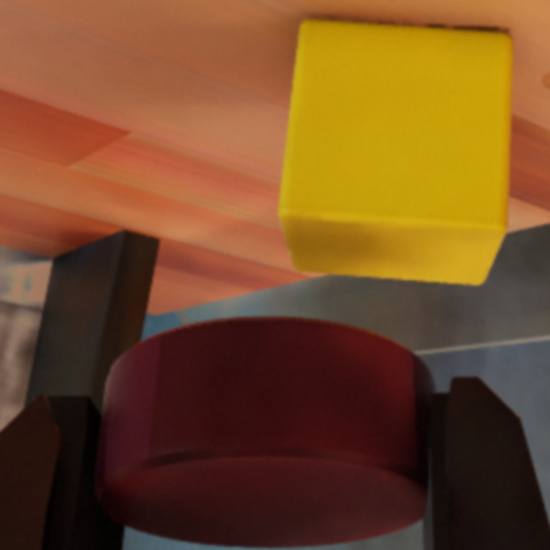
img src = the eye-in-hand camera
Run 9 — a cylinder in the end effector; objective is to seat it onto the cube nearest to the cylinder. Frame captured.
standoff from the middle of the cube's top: 1.92 cm
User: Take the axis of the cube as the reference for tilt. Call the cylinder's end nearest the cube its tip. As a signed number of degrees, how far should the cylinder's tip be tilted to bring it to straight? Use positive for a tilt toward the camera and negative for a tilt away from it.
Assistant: +14°
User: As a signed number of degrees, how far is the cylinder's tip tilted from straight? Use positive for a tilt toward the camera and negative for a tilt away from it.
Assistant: -14°
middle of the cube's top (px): [390, 255]
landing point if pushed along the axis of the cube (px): [289, 239]
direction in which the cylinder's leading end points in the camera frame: [-0.02, -0.83, 0.56]
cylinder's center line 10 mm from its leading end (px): [270, 456]
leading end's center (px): [273, 380]
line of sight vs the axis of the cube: 75 deg
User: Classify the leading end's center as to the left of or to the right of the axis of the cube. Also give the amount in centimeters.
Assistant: 1.42 cm left
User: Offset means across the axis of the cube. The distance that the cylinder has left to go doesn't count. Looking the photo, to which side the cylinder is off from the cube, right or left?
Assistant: Left
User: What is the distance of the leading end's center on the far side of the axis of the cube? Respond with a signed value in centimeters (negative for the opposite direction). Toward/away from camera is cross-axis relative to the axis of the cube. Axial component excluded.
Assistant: -0.34
